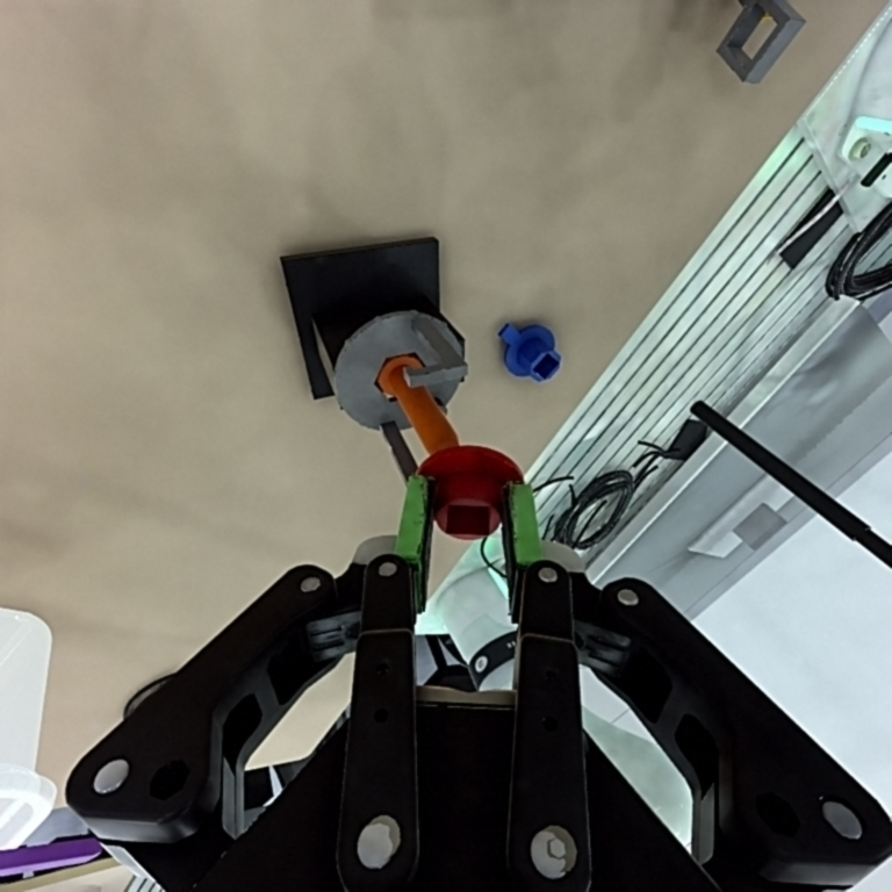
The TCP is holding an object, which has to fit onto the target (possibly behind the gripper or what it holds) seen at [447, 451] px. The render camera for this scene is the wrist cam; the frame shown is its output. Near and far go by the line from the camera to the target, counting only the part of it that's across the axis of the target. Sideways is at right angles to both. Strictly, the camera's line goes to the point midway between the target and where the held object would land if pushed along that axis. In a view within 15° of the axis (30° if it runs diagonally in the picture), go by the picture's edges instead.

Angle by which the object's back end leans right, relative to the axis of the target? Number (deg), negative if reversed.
-23
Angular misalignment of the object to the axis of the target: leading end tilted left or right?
right
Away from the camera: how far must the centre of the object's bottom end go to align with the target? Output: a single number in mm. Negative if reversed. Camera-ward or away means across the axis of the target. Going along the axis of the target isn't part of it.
0.1
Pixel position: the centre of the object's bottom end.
[468, 486]
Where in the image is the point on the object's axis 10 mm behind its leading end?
[468, 507]
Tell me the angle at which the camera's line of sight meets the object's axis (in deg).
46
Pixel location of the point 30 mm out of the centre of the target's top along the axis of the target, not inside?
[479, 504]
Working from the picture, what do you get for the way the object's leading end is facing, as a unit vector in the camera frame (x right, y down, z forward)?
[0.06, -0.65, 0.76]
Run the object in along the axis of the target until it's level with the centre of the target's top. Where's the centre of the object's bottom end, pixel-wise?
[447, 451]
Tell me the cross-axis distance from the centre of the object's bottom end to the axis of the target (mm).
0.3
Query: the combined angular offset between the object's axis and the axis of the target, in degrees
25
